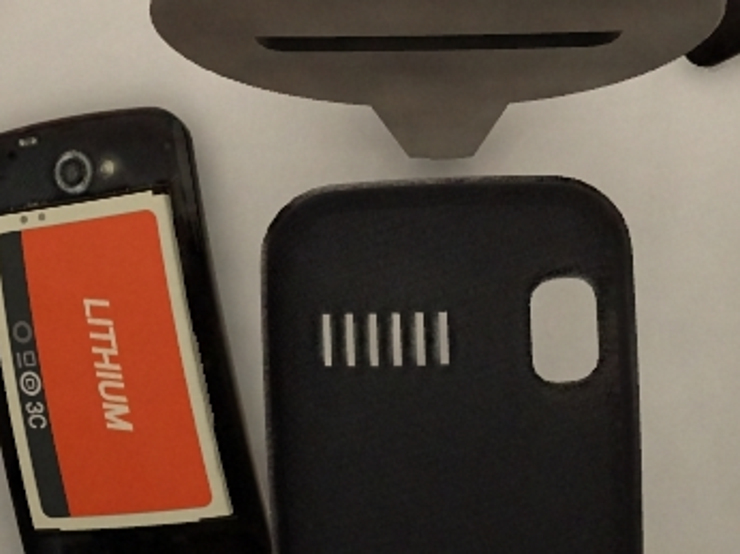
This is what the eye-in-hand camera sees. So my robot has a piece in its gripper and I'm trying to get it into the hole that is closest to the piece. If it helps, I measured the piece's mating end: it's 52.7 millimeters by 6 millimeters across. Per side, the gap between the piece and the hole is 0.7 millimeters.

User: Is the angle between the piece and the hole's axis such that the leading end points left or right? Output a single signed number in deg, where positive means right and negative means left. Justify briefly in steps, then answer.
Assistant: Leading end at (443, 178)
50 mm back along its center line: (456, 511)
If it were straight, that would be at (448, 519)
The difference has a component of 7.8 px right
At about 7.15 px/mm, that's 7.8 / 7.15 = 1.1 mm
Its back end leans asin(1.1 / 50) = 1° that way, so its leading end points left
So: -1

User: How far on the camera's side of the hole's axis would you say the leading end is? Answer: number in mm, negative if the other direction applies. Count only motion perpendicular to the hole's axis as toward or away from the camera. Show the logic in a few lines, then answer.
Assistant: Leading end at (443, 178), hole at (438, 43)
Gap along the axis ≈ 19.9 mm
Pushed straight in, it lands at (440, 47)
Its miss has a component of 4.4 px farther from the camera
Scale that way ≈ 2.01 px/mm
Offset = 4.4 / 2.01 = 2.2 mm
So: -2.2

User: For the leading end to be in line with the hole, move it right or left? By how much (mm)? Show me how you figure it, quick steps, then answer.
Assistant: Leading end at (443, 178), hole at (438, 43)
Gap along the axis ≈ 19.9 mm
Pushed straight in, it lands at (440, 47)
Its miss has a component of 2.4 px right
Scale that way ≈ 6.69 px/mm
Offset = 2.4 / 6.69 = 0.4 mm
So: 0.4 mm left

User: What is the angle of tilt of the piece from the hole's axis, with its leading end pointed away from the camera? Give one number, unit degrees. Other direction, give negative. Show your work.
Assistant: Leading end at (443, 178)
50 mm back along its center line: (456, 511)
If it were straight, that would be at (448, 519)
The difference has a component of 6.6 px farther from the camera
At about 1.59 px/mm, that's 6.6 / 1.59 = 4.2 mm
Its back end leans asin(4.2 / 50) = 5° that way, so its leading end points closer to the camera
So: -5
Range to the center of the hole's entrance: 12.7 cm
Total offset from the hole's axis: 2.2 mm
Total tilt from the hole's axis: 5°
